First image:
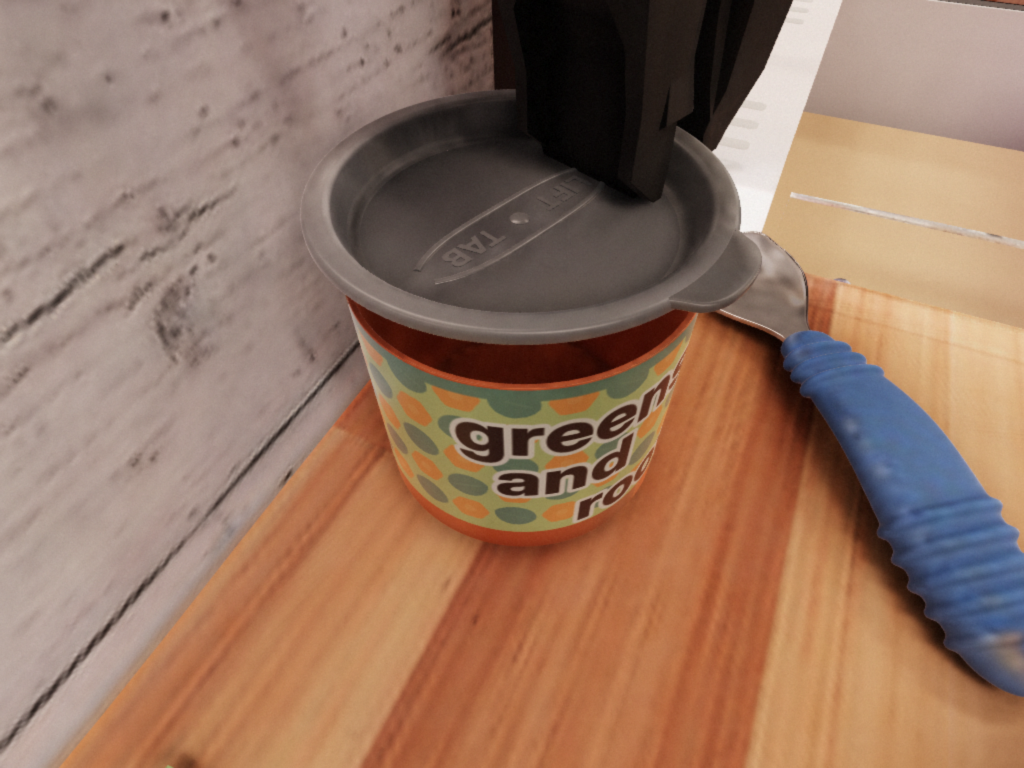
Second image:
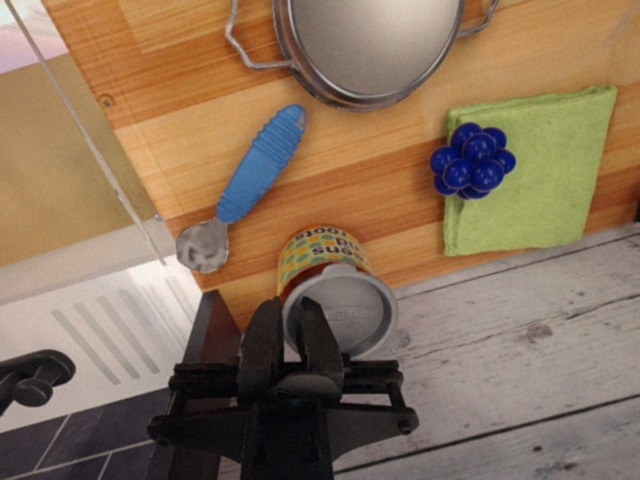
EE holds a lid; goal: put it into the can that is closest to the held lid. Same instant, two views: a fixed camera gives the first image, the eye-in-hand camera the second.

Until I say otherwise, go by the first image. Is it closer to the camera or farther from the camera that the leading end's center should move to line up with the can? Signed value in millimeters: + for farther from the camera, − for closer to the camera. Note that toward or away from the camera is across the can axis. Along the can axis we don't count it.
+3.7
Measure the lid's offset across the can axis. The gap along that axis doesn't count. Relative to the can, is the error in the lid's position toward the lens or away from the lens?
Toward the lens
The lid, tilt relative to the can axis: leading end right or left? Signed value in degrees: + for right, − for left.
0
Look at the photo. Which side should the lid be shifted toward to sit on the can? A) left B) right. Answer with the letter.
B
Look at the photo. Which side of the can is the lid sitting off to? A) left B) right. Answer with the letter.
A
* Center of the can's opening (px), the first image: (523, 252)
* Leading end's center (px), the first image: (519, 220)
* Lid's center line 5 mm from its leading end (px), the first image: (519, 193)
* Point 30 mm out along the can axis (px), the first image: (524, 74)
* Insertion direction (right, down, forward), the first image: [0.01, 0.65, 0.76]
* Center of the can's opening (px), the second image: (330, 306)
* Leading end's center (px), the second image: (338, 313)
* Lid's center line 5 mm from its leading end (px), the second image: (339, 319)
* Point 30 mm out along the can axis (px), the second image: (337, 344)
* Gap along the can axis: 9.0 mm
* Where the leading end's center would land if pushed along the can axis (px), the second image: (336, 303)
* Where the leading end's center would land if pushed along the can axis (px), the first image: (519, 265)
